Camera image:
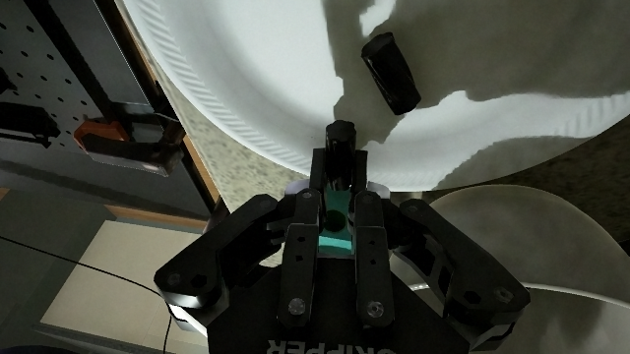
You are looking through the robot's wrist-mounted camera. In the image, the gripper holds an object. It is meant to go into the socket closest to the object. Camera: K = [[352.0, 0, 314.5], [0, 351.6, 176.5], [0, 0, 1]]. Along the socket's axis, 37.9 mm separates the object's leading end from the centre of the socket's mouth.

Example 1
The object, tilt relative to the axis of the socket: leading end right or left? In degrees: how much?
1 degree left

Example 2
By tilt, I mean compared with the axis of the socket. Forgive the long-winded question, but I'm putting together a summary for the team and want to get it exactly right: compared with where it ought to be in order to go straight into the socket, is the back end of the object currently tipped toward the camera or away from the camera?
Away

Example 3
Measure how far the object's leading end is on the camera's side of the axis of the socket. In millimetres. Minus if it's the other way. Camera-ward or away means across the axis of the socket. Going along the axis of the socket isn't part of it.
-3.8

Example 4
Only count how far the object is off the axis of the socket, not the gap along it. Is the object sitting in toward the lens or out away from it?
out

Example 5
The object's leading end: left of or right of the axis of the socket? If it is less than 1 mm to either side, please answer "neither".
right

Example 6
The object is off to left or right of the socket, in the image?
Right

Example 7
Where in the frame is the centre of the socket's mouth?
[333, 220]

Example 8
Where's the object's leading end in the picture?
[339, 182]

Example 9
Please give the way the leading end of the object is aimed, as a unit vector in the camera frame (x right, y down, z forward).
[0.06, 0.65, 0.75]

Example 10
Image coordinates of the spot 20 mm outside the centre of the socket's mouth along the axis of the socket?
[332, 204]

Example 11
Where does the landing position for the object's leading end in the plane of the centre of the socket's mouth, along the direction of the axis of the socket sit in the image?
[340, 215]

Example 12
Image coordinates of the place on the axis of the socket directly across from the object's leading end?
[331, 187]
